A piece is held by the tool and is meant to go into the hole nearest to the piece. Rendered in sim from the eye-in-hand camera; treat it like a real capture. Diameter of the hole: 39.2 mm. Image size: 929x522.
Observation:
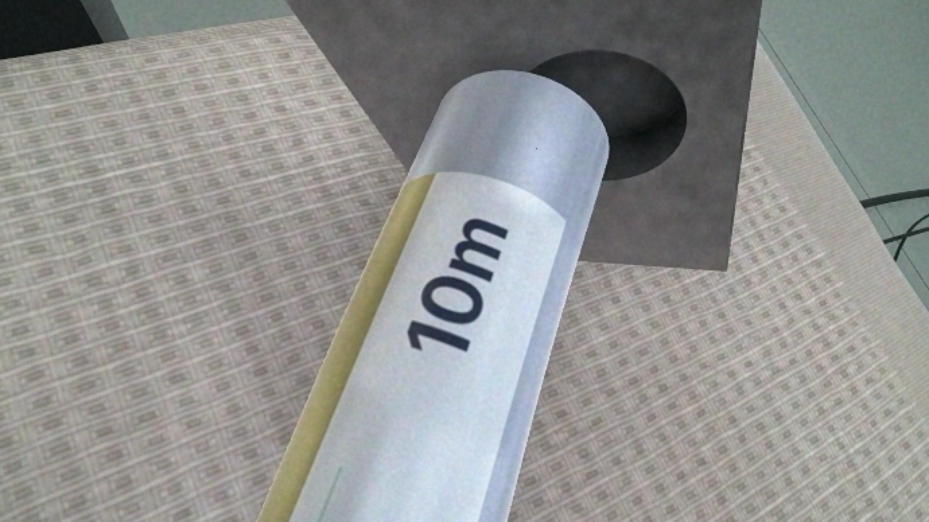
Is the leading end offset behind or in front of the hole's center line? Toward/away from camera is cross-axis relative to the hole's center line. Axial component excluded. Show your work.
Leading end at [520, 139], hole at [591, 125]
Gap along the axis ≈ 11.4 mm
Pushed straight in, it lands at [533, 100]
Its miss has a component of 10.6 px toward the viewer
Scale that way ≈ 3.34 px/mm
Offset = 10.6 / 3.34 = 3.2 mm
=> In front

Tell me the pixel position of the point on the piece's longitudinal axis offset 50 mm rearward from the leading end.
[445, 350]

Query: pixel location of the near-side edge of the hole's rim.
[620, 52]

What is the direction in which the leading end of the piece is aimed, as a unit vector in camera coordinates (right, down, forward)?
[0.33, -0.87, 0.36]

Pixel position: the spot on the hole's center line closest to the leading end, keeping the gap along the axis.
[581, 164]
